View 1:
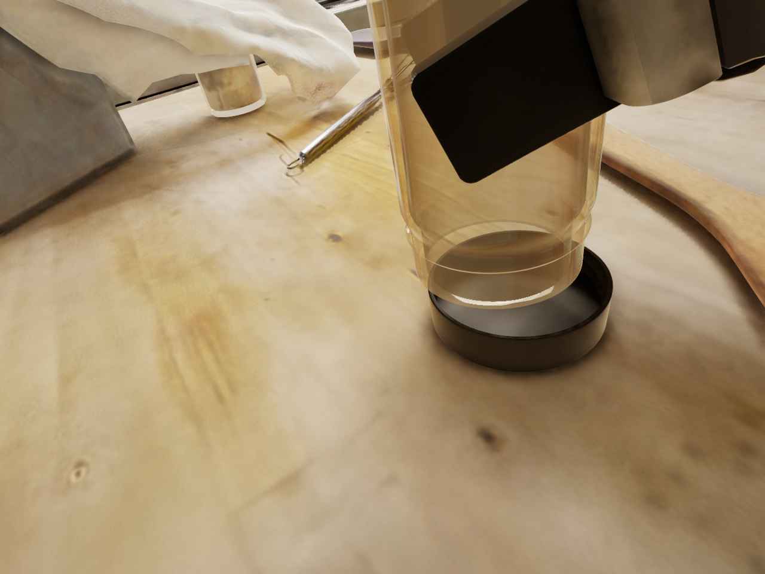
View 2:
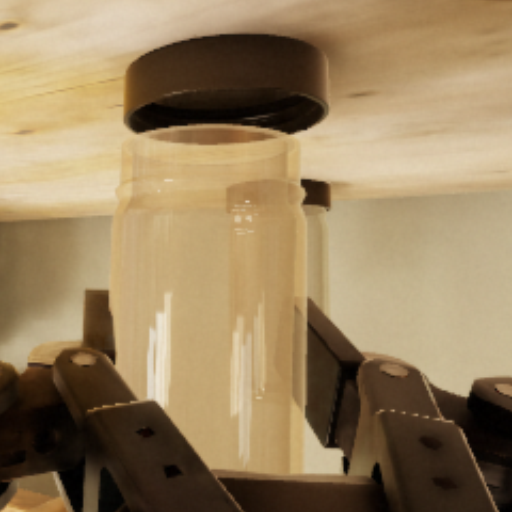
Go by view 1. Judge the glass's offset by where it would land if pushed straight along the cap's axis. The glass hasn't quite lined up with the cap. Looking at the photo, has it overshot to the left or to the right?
It has overshot to the left.
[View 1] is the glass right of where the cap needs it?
no
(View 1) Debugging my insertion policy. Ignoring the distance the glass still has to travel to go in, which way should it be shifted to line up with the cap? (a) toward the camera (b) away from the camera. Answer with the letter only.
a
